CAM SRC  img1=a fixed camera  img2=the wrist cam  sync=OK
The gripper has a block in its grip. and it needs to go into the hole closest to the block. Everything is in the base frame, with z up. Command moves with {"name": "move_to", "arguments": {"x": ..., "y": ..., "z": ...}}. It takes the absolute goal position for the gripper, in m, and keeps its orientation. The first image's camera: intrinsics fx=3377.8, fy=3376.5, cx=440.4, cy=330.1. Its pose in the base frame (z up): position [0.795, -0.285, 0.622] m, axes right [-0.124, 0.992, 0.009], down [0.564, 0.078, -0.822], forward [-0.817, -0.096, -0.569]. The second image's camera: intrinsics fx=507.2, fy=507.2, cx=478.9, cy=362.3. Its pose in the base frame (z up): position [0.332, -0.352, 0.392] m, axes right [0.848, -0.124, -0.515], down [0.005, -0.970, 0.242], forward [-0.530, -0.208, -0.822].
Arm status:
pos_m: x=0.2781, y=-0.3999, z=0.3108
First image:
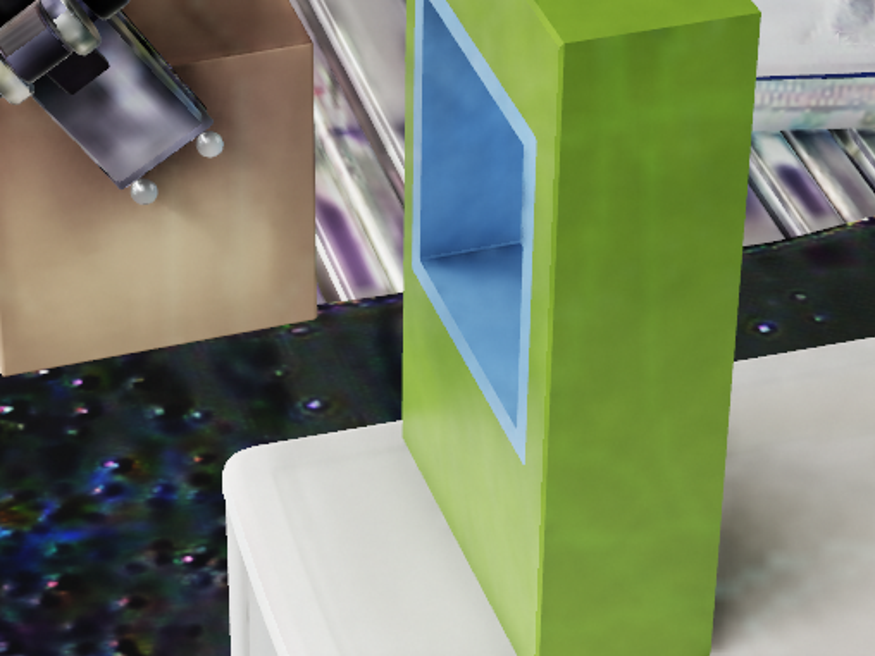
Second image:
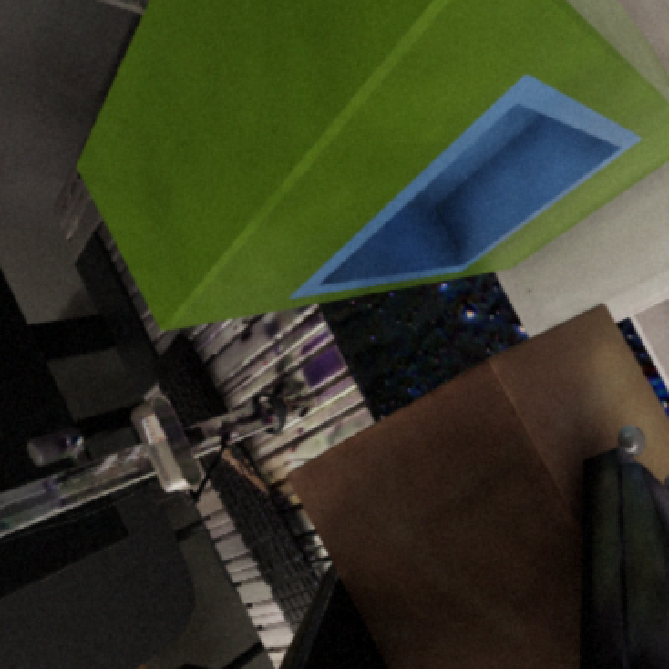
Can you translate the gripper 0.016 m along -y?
{"name": "move_to", "arguments": {"x": 0.2781, "y": -0.4159, "z": 0.3108}}

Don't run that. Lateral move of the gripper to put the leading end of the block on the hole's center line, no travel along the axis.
{"name": "move_to", "arguments": {"x": 0.2916, "y": -0.3935, "z": 0.2907}}
